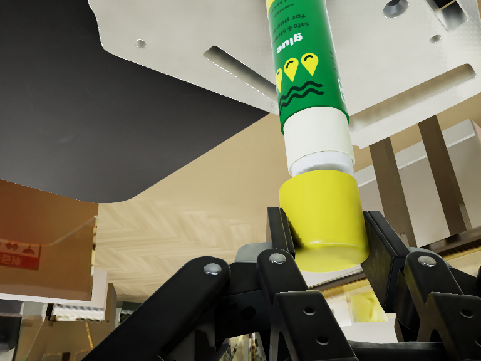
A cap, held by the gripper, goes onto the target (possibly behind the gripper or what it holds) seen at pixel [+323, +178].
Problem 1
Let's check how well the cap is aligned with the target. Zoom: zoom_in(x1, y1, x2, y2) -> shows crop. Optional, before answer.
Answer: zoom_in(230, 120, 410, 300)
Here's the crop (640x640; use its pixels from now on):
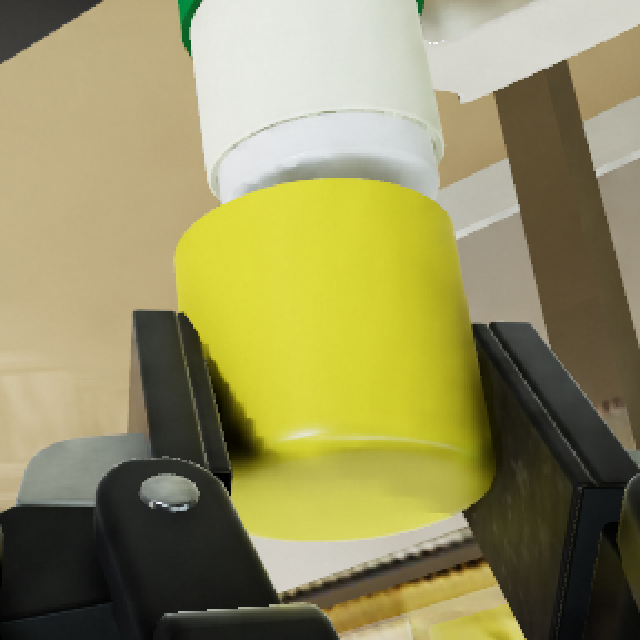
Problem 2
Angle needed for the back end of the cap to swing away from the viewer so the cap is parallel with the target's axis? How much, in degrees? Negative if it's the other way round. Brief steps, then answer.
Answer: If it were straight, the cap would be seen about 65° from end-on
It's seen about 61° from end-on
Its back end leans 65 - 61 = 4° toward the viewer, so its leading end points away from the viewer
Answer: 4
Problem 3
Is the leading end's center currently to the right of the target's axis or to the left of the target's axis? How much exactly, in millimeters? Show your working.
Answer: Leading end at [312, 249], target at [331, 207]
Gap along the axis ≈ 4.9 mm
Pushed straight on, it lands at [306, 211]
Its miss has a component of 25.0 px to the left
Scale that way ≈ 8.9 px/mm
Offset = 25.0 / 8.9 = 2.8 mm
Answer: 2.8 mm left
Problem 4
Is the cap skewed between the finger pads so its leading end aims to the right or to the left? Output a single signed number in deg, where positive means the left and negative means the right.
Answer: 2
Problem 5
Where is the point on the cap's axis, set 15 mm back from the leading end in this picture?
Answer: [328, 370]
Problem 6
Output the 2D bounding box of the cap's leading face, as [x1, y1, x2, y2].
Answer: [174, 175, 453, 313]
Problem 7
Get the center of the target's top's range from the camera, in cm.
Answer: 17.3 cm
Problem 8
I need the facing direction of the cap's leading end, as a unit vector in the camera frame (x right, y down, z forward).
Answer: [-0.02, -0.86, 0.51]
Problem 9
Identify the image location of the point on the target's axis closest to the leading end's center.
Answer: [337, 245]
